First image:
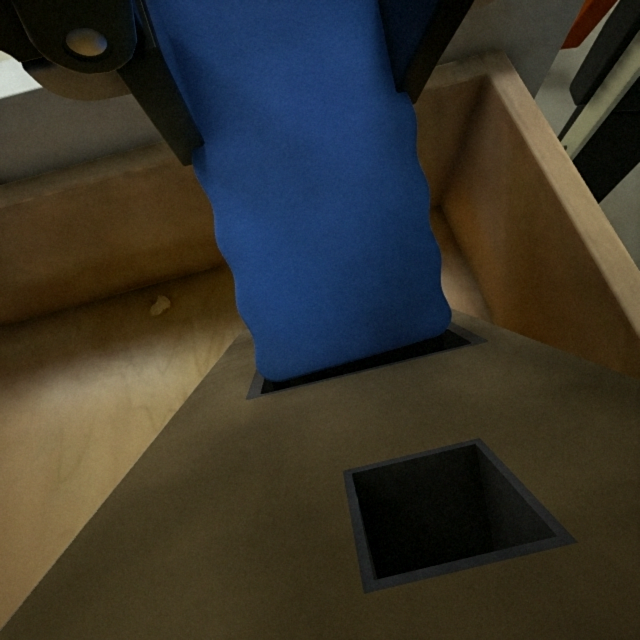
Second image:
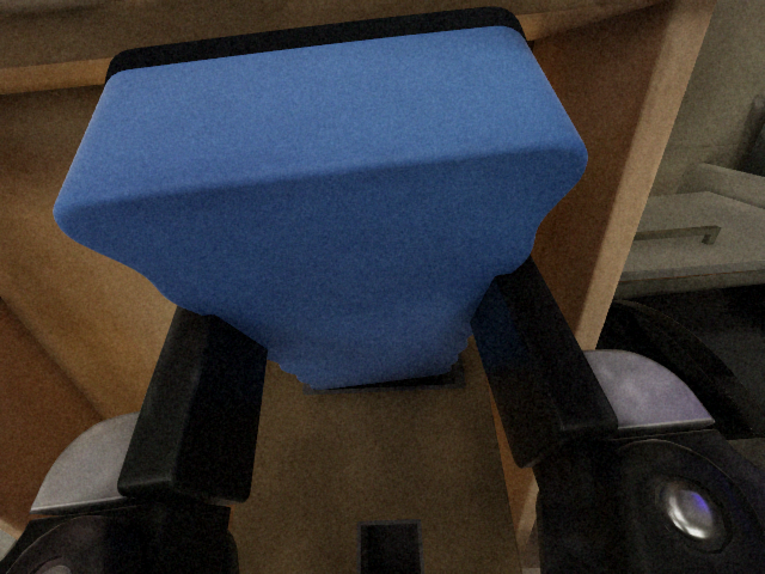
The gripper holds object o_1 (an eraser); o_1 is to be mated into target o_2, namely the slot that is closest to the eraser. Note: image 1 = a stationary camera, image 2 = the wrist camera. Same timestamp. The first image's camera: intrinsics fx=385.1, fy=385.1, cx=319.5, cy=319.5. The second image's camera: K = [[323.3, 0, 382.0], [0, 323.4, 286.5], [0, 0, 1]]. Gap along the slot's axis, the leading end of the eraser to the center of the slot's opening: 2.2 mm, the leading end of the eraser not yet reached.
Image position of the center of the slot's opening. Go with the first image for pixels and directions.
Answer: (359, 355)

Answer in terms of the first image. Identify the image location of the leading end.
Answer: (352, 349)

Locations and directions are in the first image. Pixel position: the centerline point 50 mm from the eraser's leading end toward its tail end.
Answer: (306, 165)

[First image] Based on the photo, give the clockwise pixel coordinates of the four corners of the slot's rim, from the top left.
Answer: (267, 365), (439, 324), (474, 343), (258, 395)

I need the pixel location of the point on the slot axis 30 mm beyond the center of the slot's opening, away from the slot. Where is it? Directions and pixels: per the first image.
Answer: (335, 250)

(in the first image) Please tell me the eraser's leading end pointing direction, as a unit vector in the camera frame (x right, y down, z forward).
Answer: [0.25, 0.94, 0.22]

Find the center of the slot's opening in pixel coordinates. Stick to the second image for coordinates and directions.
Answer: (382, 354)

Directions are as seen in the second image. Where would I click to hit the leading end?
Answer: (378, 353)

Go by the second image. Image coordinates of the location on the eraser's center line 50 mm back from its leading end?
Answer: (366, 304)

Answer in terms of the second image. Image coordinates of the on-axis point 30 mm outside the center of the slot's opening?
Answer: (379, 326)

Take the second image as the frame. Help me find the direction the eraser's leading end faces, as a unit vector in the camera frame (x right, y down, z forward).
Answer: [0.05, 0.44, 0.90]

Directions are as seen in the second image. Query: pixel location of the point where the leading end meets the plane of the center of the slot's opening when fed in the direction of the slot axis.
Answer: (379, 355)

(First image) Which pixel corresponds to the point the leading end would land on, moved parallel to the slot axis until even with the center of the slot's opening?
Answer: (354, 357)

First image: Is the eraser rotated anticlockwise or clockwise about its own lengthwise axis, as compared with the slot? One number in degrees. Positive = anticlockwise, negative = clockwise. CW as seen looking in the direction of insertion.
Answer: 4.5

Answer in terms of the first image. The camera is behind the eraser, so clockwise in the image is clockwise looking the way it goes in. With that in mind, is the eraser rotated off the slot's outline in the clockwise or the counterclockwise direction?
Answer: It's rotated off in the counterclockwise direction.

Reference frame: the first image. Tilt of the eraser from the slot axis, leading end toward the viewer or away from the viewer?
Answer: away

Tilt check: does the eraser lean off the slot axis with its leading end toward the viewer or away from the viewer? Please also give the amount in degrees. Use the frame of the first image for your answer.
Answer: away, 2.6°

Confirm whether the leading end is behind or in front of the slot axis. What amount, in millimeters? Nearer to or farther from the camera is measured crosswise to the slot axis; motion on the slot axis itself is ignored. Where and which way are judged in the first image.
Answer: 0 mm

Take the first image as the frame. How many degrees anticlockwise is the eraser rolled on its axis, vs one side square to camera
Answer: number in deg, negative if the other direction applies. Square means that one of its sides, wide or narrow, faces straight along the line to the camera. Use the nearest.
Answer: 7.7

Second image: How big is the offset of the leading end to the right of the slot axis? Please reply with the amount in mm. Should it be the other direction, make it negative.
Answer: -2

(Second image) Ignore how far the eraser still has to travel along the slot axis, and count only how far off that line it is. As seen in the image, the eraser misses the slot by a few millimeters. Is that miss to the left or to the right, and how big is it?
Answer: To the left, 2 mm
